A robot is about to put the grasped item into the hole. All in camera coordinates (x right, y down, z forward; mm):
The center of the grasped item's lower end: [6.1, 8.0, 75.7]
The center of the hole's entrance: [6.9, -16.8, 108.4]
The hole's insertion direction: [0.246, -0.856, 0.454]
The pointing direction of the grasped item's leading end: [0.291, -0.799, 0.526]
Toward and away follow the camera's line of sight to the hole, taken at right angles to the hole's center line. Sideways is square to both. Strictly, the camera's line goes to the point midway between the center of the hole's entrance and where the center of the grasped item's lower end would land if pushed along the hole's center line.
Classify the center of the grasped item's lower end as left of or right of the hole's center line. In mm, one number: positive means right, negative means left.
+7.2
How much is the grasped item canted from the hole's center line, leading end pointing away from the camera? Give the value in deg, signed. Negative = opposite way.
+5.0
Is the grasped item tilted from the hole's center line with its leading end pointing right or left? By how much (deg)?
right, 3.1 deg
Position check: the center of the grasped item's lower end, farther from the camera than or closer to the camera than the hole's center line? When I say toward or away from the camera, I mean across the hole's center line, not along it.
closer
